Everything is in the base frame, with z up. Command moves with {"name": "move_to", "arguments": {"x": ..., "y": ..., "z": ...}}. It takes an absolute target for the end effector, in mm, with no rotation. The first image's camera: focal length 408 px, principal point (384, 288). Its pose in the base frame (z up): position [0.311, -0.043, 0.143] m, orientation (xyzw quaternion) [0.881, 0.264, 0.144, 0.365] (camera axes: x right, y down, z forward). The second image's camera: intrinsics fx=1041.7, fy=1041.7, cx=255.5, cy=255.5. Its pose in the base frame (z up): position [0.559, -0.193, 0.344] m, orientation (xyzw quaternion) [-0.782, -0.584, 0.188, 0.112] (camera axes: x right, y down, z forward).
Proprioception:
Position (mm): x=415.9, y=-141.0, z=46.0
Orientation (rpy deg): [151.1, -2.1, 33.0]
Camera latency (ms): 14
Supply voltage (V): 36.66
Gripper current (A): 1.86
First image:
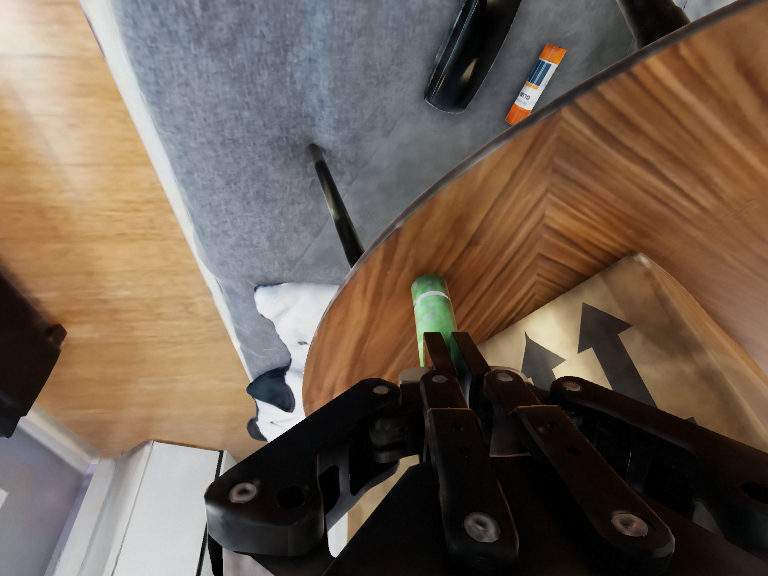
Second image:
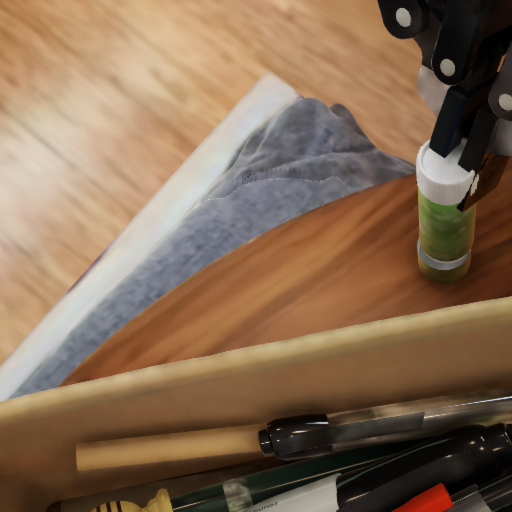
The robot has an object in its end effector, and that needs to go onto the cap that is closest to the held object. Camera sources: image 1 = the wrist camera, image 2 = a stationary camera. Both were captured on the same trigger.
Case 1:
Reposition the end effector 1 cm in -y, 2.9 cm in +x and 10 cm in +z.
{"name": "move_to", "arguments": {"x": 444.9, "y": -151.0, "z": 146.0}}

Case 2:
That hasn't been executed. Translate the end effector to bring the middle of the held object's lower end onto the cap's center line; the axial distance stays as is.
{"name": "move_to", "arguments": {"x": 417.0, "y": -142.1, "z": 46.0}}

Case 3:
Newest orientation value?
[151.1, -2.1, 33.0]
